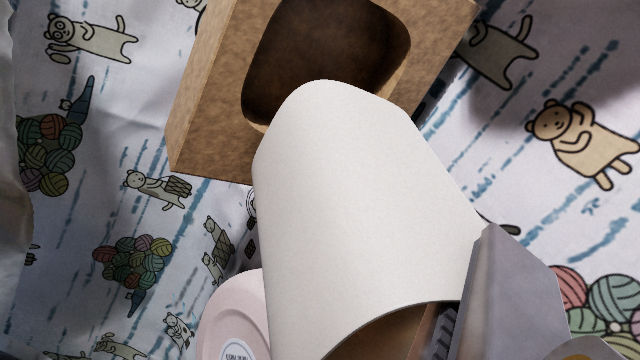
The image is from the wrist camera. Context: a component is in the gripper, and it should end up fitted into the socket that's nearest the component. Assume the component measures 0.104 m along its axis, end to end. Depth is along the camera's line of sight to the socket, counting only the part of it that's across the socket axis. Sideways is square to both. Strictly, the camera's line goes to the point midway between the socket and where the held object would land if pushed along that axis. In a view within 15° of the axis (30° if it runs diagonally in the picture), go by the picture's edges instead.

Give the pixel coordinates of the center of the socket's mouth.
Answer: [328, 77]

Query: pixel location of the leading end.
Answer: [330, 149]

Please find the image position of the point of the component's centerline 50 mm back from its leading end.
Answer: [361, 229]

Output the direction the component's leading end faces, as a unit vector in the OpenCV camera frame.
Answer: [-0.21, -0.66, 0.72]

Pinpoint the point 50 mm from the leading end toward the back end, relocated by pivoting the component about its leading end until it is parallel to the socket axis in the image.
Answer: [379, 222]

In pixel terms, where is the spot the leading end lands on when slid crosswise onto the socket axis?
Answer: [335, 85]

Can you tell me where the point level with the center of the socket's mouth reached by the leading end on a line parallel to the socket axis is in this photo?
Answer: [324, 140]

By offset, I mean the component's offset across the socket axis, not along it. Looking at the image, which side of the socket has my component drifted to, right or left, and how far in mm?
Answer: Left, 18.1 mm

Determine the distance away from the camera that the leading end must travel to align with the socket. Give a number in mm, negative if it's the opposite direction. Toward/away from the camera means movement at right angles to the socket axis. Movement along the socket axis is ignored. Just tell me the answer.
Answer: -26.4

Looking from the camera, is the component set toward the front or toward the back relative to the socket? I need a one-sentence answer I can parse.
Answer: It is set toward the back.

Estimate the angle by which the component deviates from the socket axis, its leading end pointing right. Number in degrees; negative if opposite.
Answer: 8
